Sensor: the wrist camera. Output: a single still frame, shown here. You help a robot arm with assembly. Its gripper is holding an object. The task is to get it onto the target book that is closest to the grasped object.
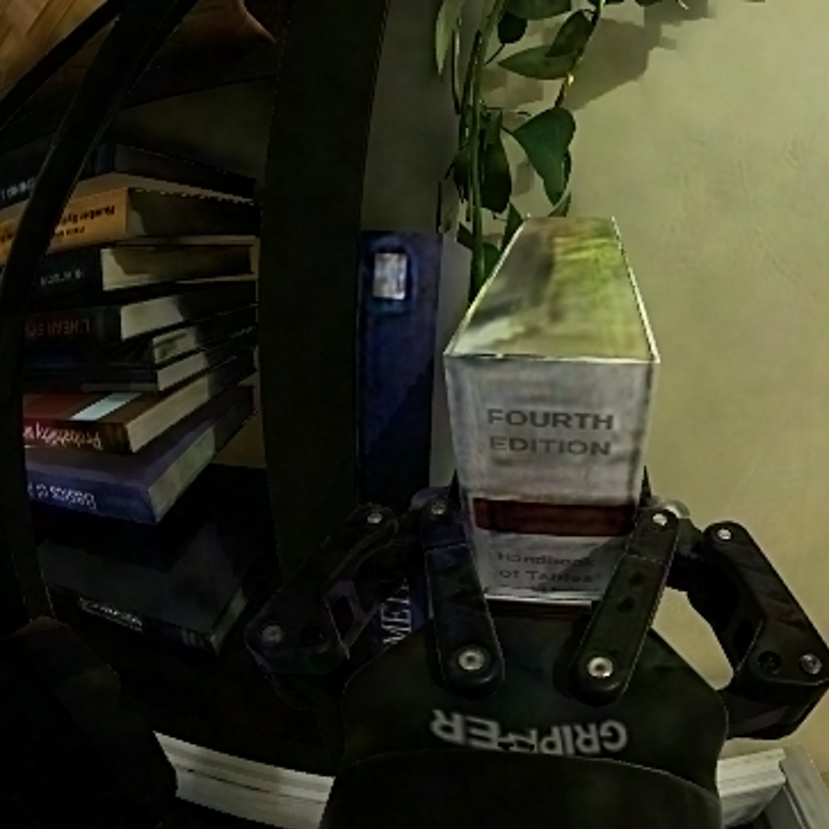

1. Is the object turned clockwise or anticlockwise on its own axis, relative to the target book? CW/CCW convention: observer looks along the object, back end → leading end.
Anticlockwise
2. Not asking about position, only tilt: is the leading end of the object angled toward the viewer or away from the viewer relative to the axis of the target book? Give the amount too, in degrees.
11 degrees away
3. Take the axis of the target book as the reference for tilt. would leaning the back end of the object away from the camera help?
yes
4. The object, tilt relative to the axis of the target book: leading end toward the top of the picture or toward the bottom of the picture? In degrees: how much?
1 degree down
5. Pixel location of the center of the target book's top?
(448, 468)
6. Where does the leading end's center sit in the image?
(511, 472)
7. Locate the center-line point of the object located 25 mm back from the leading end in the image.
(558, 474)
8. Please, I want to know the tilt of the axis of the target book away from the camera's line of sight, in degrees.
86
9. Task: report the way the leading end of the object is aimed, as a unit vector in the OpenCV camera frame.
[-0.99, -0.05, 0.10]
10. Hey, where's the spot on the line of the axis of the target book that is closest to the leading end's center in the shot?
(508, 472)
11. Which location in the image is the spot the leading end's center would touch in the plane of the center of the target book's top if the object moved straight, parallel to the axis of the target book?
(445, 467)
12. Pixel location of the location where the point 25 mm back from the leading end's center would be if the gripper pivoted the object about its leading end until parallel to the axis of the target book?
(557, 475)
